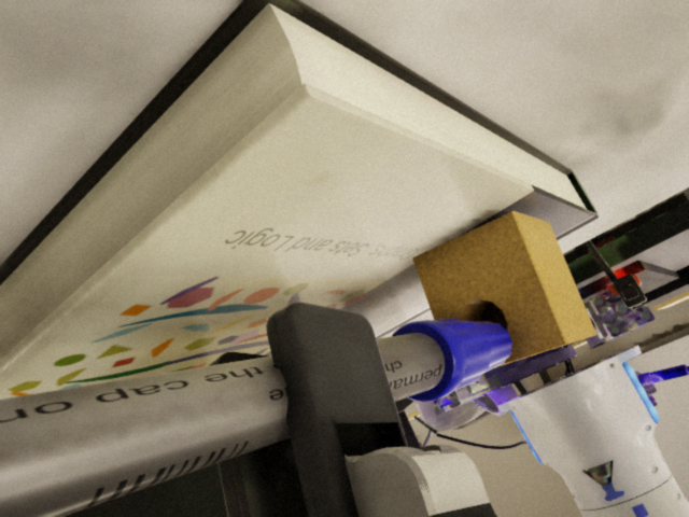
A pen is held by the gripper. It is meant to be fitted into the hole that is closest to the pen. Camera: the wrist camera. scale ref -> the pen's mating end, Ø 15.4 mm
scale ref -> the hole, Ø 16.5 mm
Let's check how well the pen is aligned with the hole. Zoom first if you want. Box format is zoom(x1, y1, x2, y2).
zoom(420, 260, 570, 410)
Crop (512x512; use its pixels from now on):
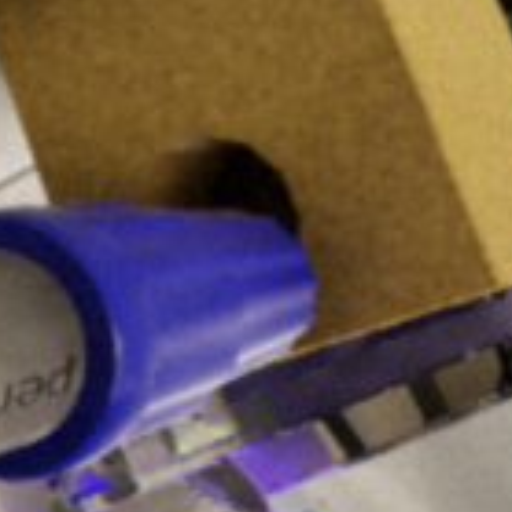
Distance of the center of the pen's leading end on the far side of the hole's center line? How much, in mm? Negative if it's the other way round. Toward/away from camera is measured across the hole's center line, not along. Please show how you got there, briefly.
Leading end at (250, 283), hole at (211, 226)
Gap along the axis ≈ 1.0 mm
Pushed straight in, it lands at (253, 282)
Its miss has a component of 29.5 px to the near side
Scale that way ≈ 10.31 px/mm
Offset = 29.5 / 10.31 = 2.9 mm
So: -2.9
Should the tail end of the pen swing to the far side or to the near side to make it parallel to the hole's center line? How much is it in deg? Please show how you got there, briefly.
If it were straight, the pen would be seen about 21° from end-on
It's seen about 21° from end-on
Its tail end leans 21 - 21 = 0°
So: 0 degrees
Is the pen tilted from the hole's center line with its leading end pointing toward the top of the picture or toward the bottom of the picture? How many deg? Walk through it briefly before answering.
Leading end at (250, 283)
30 mm back along its center line: (113, 317)
If it were straight, that would be at (113, 313)
The difference has a component of 4.0 px toward the bottom of the picture
At about 12.81 px/mm, that's 4.0 / 12.81 = 0.3 mm
Its tail end leans asin(0.3 / 30) = 1° that way, so its leading end points toward the top of the picture
So: up, 1 degree
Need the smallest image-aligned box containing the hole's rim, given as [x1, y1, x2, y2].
[126, 136, 299, 317]
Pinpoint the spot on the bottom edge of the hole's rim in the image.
(231, 316)
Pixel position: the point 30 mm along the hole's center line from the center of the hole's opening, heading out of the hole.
(71, 246)
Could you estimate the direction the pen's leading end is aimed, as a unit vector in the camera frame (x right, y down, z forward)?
[0.57, 0.03, 0.82]
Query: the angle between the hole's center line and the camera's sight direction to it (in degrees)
22 degrees
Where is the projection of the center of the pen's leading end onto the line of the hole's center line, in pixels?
(207, 226)
